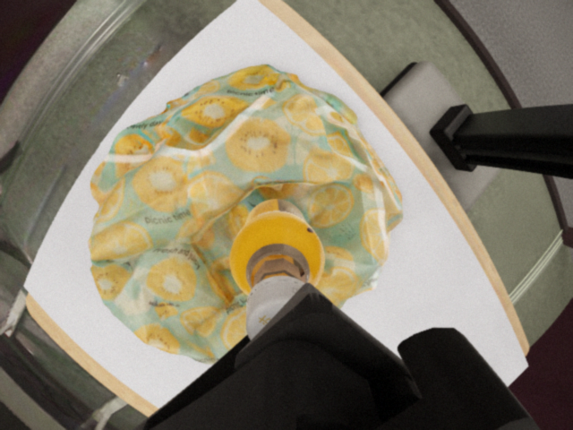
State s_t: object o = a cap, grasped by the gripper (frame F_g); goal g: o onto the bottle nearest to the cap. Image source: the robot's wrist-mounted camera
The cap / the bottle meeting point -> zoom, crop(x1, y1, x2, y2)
crop(210, 260, 310, 360)
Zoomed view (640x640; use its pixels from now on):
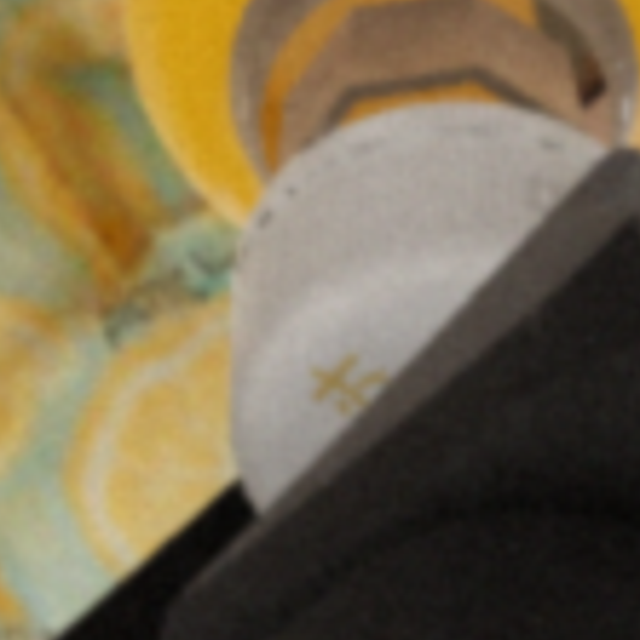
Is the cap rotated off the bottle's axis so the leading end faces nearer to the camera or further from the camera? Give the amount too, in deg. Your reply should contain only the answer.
nearer, 3°
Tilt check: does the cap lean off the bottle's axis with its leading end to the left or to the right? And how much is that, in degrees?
left, 1°
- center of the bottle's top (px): (441, 214)
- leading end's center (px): (451, 286)
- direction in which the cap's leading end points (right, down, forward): [-0.07, -0.27, 0.96]
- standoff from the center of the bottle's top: 10.5 mm
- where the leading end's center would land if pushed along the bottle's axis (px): (447, 218)
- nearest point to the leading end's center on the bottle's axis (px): (444, 282)
